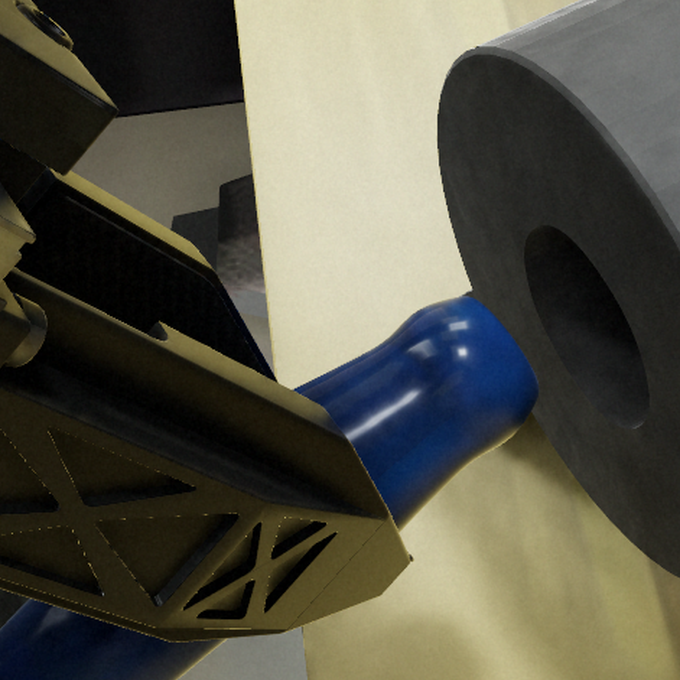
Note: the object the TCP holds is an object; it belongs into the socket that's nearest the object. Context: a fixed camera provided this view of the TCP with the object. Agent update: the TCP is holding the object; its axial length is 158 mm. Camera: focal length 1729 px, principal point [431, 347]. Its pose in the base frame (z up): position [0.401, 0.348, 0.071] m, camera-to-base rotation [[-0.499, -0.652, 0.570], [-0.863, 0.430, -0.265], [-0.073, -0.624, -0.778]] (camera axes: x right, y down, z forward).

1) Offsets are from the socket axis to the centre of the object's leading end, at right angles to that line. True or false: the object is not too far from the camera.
True

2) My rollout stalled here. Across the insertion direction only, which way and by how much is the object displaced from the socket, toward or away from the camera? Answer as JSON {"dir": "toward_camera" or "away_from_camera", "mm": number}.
{"dir": "toward_camera", "mm": 2.9}

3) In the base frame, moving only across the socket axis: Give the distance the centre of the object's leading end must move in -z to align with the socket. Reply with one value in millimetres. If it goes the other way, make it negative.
3.9

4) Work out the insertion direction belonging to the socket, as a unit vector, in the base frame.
[0.00, -1.00, 0.00]

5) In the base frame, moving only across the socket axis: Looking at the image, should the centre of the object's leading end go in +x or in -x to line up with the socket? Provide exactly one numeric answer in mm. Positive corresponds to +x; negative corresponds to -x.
-0.5

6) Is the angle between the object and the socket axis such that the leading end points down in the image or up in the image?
Up

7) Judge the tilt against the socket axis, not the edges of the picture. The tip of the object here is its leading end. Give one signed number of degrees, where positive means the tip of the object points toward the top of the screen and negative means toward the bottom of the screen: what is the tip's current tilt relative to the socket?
9

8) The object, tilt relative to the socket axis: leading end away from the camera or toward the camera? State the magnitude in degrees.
Toward, 8°

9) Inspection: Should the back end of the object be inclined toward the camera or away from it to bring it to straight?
The back end should be inclined 8° toward the camera.

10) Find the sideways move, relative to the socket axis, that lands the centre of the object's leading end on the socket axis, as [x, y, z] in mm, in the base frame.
[-0.5, 0.0, -3.9]
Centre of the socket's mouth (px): [584, 327]
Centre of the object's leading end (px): [506, 342]
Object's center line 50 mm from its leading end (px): [161, 596]
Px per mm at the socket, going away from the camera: 2.8
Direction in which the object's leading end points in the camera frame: [0.80, -0.58, 0.13]
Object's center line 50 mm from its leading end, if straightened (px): [123, 535]
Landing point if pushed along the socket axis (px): [582, 304]
